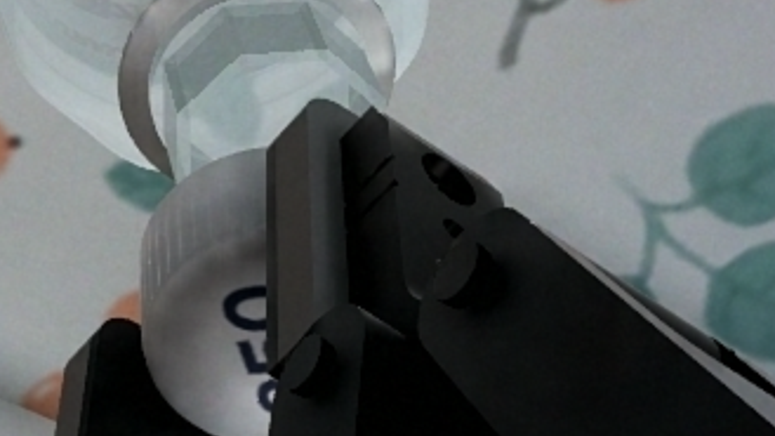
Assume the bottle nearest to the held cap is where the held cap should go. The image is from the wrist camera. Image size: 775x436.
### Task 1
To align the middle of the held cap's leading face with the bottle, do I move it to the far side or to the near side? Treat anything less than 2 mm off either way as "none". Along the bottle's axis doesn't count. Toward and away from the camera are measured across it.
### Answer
Near side
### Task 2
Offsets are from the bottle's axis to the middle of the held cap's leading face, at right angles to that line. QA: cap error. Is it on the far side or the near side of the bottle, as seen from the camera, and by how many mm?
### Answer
Far side, 10 mm
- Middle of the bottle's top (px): [281, 144]
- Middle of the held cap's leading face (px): [275, 258]
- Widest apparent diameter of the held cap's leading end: 274 px
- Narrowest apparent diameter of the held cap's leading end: 218 px
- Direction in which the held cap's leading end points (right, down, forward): [-0.03, -0.49, 0.87]
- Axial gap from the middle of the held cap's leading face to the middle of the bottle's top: 6 mm
